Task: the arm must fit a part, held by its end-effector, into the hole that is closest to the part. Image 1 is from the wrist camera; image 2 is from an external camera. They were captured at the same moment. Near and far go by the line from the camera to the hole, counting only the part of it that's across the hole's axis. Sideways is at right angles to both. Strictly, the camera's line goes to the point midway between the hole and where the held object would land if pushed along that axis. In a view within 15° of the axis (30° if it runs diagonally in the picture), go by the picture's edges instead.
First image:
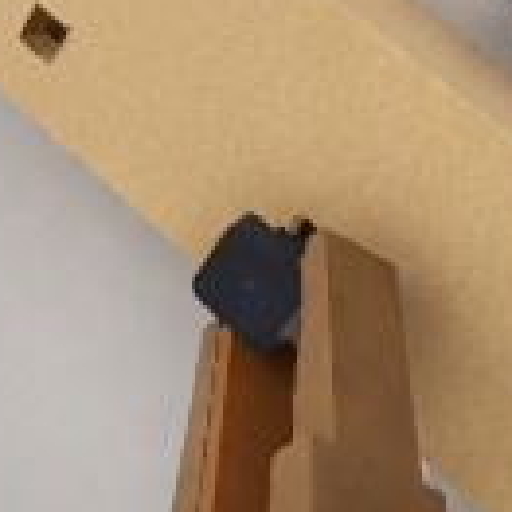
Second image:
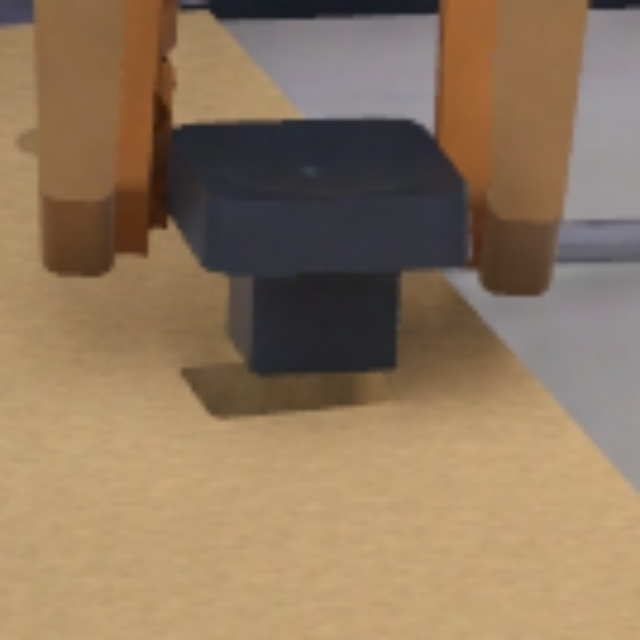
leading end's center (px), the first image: (286, 261)
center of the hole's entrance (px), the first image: (308, 259)
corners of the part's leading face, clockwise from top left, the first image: (280, 223), (320, 260), (293, 299), (254, 261)
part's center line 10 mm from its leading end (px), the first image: (252, 285)
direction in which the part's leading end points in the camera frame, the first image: [0.43, -0.15, 0.89]
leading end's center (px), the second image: (311, 349)
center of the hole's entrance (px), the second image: (287, 384)
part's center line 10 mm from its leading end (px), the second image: (317, 183)
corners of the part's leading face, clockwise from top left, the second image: (223, 329), (369, 323), (400, 370), (252, 376)
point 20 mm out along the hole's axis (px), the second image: (275, 50)
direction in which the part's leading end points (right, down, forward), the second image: [-0.05, 0.96, 0.27]
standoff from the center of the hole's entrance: 2.6 mm
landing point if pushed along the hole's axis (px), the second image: (313, 393)
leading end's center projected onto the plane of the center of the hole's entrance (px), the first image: (294, 255)
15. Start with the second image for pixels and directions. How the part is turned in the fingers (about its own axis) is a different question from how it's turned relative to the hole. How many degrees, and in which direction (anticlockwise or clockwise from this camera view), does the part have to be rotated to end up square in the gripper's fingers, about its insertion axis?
12°, clockwise
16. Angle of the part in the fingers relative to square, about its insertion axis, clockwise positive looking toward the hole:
-12°
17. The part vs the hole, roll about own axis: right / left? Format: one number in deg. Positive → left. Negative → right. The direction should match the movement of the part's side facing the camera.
1
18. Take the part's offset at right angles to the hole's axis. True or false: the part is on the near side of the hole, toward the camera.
True
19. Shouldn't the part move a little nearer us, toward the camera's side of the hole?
No
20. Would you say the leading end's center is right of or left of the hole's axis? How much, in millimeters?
1.5 mm right
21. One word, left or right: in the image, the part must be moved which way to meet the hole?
left
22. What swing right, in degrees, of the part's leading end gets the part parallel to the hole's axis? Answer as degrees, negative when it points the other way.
4
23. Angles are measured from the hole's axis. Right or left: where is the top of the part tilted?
right
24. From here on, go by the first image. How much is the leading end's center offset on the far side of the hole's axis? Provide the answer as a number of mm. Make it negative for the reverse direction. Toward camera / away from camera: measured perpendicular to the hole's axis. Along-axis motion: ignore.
1.6
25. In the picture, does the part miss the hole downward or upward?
It misses upward in the picture.
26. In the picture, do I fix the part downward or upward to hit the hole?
Fix it downward in the picture.
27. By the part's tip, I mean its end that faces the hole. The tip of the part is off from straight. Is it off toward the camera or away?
toward
